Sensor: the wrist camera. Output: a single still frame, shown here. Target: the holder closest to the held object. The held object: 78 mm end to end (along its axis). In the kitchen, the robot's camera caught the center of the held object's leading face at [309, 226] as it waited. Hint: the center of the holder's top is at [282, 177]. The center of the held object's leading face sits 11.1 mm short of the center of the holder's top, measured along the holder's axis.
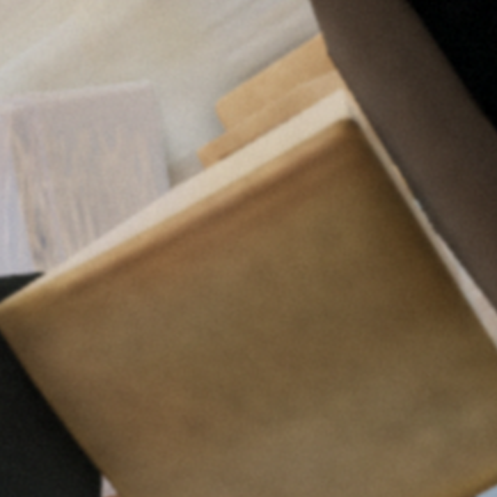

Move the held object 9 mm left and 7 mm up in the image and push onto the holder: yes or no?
No. Tilt the held object's tail end 11° left and 5° down in the image, pivoting on its leading end. Then make that move, and slide it straight on.
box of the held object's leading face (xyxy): [170, 85, 449, 352]
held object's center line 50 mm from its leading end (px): [293, 310]
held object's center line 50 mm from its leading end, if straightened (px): [224, 330]
